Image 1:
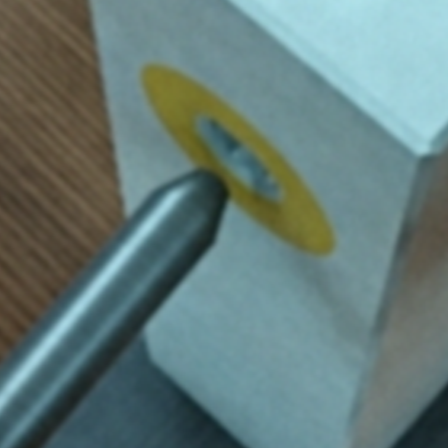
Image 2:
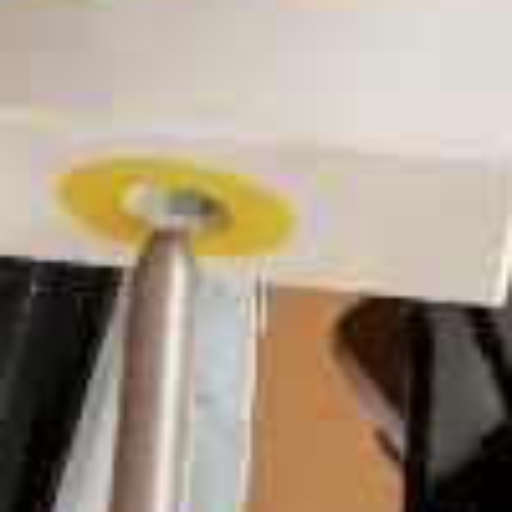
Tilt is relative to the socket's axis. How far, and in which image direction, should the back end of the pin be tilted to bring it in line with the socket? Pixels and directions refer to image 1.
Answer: 2.9° to the left

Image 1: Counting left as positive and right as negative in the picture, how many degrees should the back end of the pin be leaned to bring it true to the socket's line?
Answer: 2.9°

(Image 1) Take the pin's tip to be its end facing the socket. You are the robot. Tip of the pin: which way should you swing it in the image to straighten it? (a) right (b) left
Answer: a

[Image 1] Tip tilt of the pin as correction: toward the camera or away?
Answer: As correction, the tip should be tilted 4.6° toward the camera.

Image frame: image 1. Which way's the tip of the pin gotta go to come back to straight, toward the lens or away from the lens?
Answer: Toward
